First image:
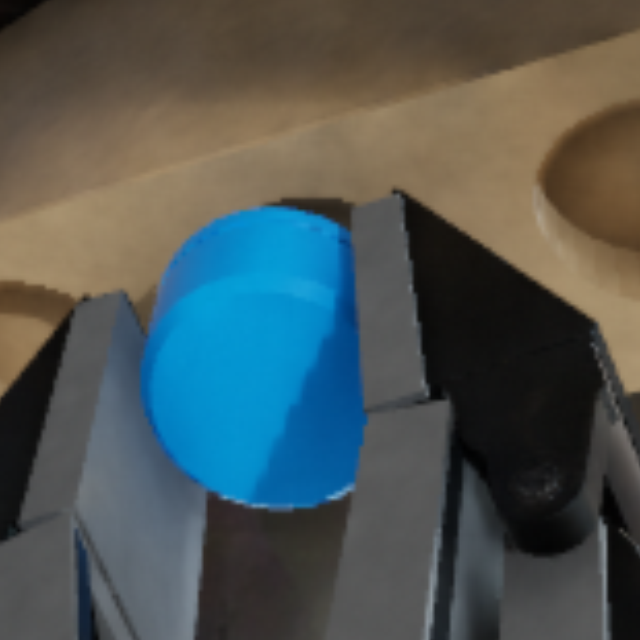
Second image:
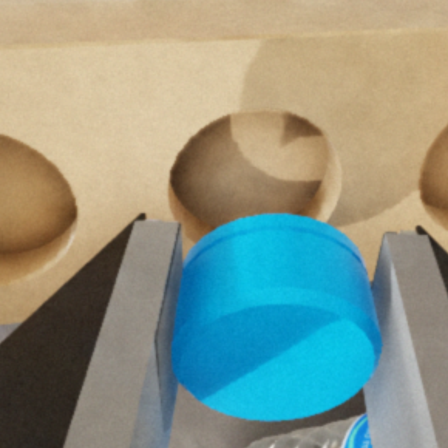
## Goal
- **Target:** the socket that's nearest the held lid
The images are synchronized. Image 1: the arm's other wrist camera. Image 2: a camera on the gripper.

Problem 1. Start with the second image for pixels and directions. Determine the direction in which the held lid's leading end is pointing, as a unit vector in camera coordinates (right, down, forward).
[-0.05, -0.58, 0.82]
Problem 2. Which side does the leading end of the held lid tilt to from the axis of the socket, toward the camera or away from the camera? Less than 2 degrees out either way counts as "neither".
Toward
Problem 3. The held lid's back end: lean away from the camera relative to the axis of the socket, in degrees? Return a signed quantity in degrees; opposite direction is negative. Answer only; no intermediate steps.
6
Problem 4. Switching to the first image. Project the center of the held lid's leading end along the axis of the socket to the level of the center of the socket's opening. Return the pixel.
(291, 240)
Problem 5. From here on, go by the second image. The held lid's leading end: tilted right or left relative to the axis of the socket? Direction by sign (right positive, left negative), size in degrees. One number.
9
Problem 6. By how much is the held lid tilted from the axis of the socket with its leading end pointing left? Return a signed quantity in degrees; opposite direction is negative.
-9
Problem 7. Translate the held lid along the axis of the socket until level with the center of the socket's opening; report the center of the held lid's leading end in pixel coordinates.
(260, 231)
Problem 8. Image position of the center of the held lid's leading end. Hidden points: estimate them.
(273, 282)
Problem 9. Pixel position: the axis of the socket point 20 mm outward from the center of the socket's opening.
(277, 261)
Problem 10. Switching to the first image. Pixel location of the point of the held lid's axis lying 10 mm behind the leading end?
(272, 370)
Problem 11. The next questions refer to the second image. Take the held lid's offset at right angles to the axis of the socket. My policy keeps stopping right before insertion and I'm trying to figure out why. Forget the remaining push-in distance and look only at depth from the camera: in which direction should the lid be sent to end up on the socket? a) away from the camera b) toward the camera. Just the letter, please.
b
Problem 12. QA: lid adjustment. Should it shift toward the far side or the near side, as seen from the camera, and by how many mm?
Near side, 8.9 mm
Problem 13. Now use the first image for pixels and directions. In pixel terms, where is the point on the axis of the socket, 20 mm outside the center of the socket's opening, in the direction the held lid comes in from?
(307, 412)
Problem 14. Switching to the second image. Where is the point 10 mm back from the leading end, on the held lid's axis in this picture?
(275, 334)
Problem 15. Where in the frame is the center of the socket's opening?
(257, 189)
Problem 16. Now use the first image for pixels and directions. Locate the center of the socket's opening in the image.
(323, 292)
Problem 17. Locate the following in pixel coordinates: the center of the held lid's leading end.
(278, 318)
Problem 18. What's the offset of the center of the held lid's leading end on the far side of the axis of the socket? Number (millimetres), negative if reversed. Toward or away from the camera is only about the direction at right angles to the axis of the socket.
-7.4
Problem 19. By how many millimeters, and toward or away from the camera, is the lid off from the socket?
7.4 mm toward the camera.
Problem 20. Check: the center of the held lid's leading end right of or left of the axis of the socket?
Left
